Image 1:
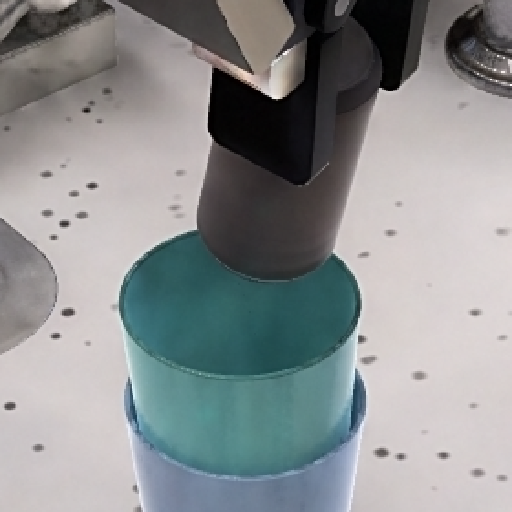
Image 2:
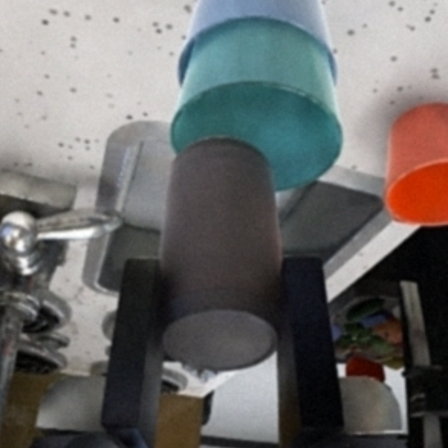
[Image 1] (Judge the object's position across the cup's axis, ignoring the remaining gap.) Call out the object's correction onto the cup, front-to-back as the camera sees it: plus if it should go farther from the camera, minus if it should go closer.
-7.9 mm

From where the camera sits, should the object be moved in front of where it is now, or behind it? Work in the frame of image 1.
in front

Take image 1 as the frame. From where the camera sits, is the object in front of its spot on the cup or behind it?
behind

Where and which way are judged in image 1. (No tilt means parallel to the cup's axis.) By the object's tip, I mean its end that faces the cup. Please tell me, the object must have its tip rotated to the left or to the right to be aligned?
To the right.

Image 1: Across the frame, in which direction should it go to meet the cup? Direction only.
left

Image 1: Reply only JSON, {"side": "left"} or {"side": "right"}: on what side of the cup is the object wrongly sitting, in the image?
{"side": "right"}

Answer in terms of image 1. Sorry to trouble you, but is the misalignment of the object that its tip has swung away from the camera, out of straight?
Yes

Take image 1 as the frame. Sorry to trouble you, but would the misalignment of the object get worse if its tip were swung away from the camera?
Yes
